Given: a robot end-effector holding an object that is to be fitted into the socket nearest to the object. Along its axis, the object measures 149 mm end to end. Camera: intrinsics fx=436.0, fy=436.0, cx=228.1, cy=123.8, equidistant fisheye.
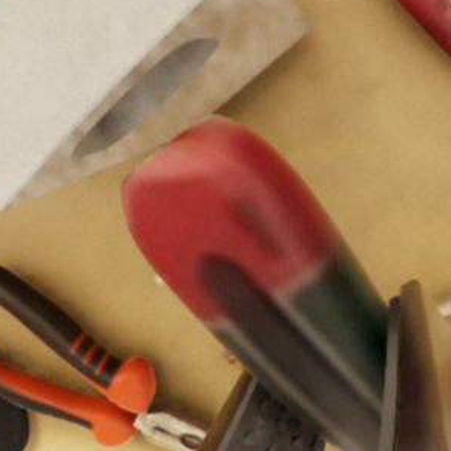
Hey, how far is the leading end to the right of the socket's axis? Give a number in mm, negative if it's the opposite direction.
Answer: -2

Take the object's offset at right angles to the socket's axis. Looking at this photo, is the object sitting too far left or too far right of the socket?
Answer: It's sitting too far left.

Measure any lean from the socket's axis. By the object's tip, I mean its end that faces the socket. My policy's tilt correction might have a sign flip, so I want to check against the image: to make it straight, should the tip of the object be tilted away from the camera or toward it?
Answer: The tip should be tilted away from the camera.

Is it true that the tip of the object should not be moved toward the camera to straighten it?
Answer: Yes

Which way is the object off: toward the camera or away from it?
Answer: Toward the camera, 3 mm.

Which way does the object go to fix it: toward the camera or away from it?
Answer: Away from the camera, 3 mm.
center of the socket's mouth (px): (143, 101)
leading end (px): (165, 147)
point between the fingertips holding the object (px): (358, 366)
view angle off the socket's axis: 76 deg
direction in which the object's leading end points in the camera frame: [-0.61, -0.79, 0.00]
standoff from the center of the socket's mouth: 10 mm
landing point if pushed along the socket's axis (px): (132, 103)
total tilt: 5 deg
